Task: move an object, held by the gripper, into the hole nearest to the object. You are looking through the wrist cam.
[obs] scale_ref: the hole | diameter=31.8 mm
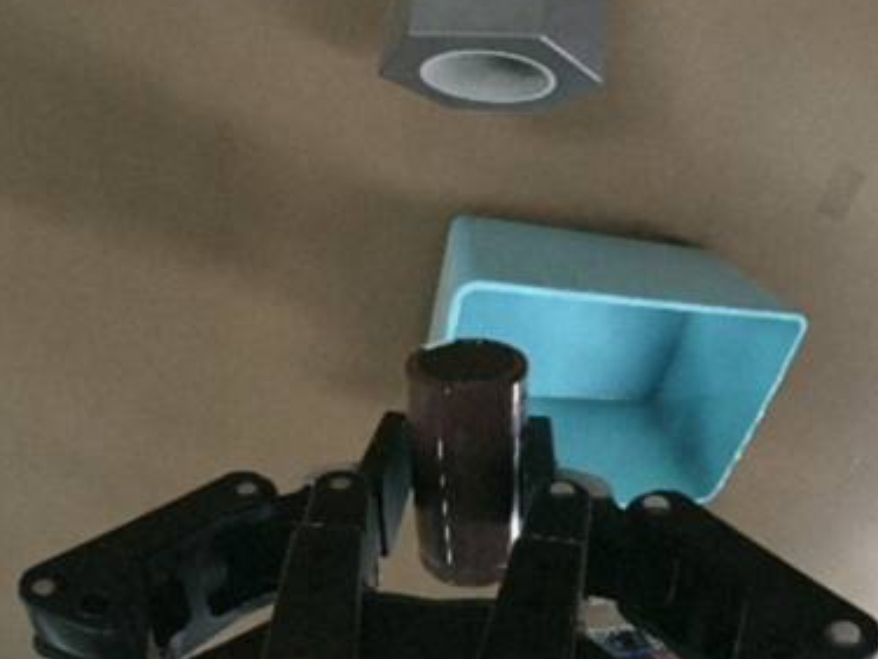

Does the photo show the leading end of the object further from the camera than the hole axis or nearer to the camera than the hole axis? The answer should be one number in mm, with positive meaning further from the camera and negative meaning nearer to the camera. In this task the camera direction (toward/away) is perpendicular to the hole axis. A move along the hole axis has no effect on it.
-4.8
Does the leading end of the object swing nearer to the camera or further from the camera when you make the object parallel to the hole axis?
Further
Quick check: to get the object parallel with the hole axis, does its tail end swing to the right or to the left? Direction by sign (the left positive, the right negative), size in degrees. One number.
4.9
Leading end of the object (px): [465, 359]
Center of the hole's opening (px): [487, 78]
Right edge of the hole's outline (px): [549, 84]
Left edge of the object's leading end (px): [403, 359]
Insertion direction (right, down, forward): [0.07, -0.99, 0.13]
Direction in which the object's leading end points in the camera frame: [0.01, -0.98, -0.22]
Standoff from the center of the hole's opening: 70.0 mm
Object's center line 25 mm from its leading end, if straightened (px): [458, 464]
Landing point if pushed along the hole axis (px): [490, 71]
